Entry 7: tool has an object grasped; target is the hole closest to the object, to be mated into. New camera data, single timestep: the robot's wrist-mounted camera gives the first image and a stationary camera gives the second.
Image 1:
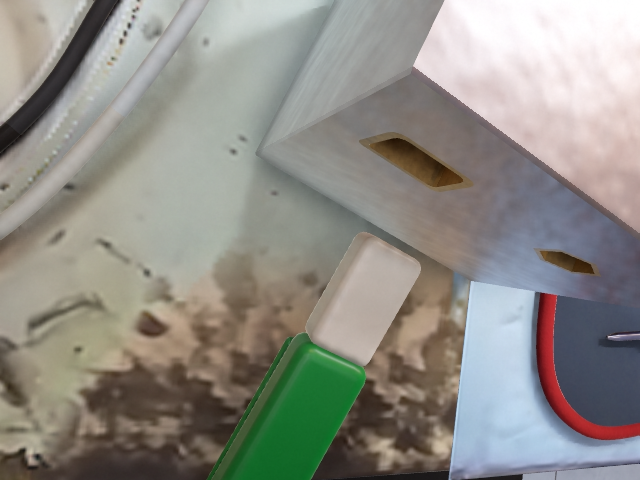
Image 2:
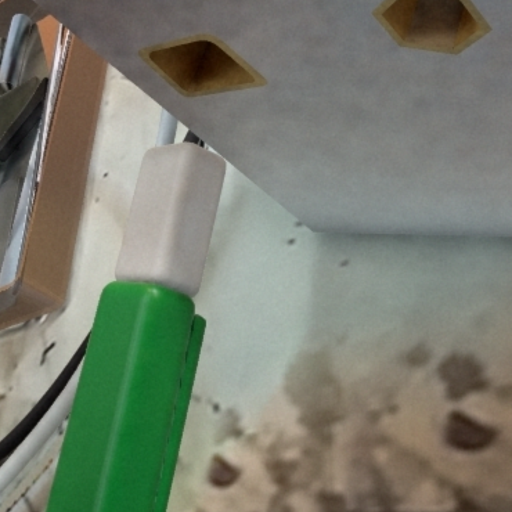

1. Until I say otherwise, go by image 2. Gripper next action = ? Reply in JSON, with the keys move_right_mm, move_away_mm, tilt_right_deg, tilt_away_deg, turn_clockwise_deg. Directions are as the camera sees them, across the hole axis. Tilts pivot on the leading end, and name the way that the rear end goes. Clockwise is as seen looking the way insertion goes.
{"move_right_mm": -2.6, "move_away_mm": 1.3, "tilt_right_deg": -9, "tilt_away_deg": -6, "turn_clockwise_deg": 5}
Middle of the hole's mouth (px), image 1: x=416, y=163
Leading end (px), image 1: x=391, y=245
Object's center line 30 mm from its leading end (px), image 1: x=290, y=423
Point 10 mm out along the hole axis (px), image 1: x=388, y=225
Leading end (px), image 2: x=186, y=151
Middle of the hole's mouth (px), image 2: x=198, y=67
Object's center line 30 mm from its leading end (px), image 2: x=128, y=400
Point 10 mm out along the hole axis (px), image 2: x=171, y=133
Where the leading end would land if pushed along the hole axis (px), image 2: x=219, y=70
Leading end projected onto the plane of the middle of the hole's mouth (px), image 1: x=425, y=173
